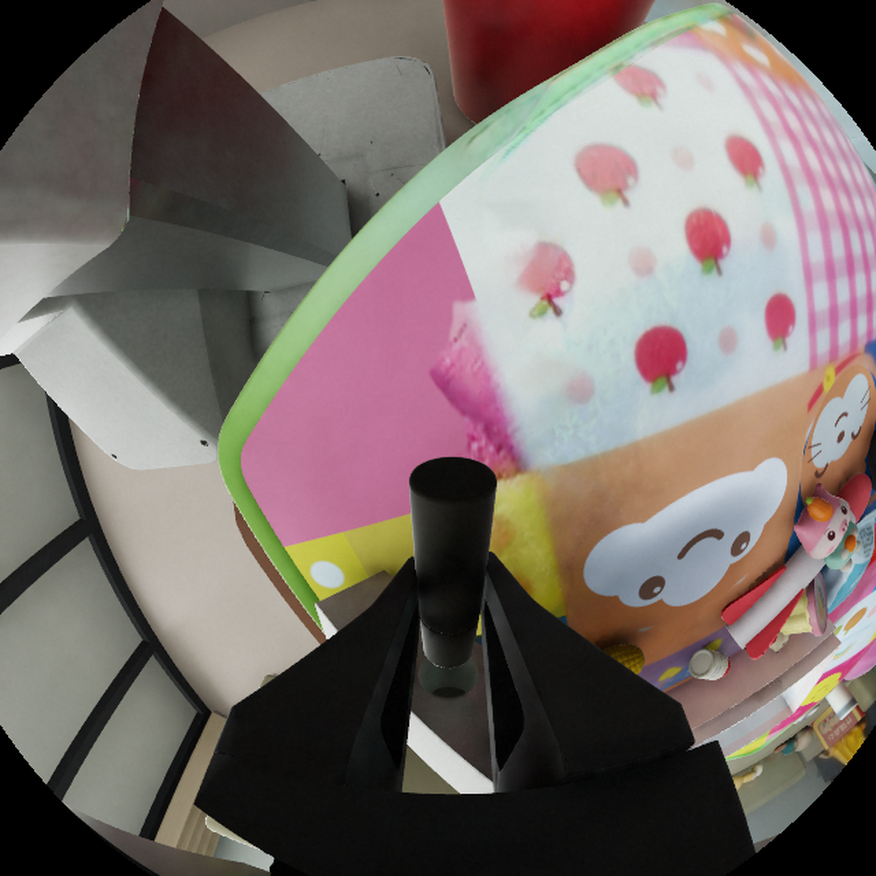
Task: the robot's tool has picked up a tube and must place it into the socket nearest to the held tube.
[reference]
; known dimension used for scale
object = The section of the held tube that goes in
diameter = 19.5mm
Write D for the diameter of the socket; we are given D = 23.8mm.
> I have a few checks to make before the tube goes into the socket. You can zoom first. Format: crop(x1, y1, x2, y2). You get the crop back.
crop(270, 480, 570, 780)
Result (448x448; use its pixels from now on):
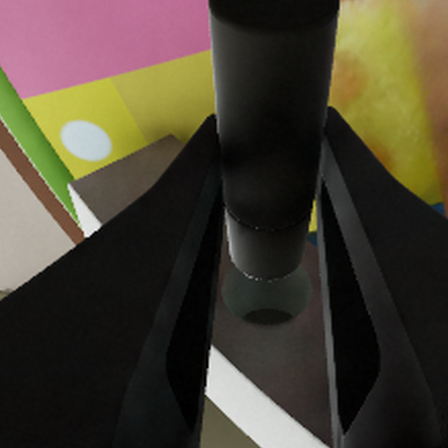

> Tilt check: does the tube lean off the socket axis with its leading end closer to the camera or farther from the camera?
farther

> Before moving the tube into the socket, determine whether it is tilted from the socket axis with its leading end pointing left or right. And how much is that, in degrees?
left, 1.2°

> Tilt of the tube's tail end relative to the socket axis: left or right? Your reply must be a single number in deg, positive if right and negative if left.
1.2

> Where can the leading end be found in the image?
[267, 251]

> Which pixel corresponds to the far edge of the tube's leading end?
[266, 222]

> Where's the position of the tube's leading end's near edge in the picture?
[267, 282]

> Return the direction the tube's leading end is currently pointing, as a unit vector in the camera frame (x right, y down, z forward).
[0.00, 0.90, 0.43]

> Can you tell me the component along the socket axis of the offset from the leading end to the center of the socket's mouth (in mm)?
17 mm

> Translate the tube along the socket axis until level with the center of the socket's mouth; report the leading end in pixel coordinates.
[267, 287]

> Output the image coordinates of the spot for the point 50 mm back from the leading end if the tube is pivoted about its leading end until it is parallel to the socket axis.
[265, 92]
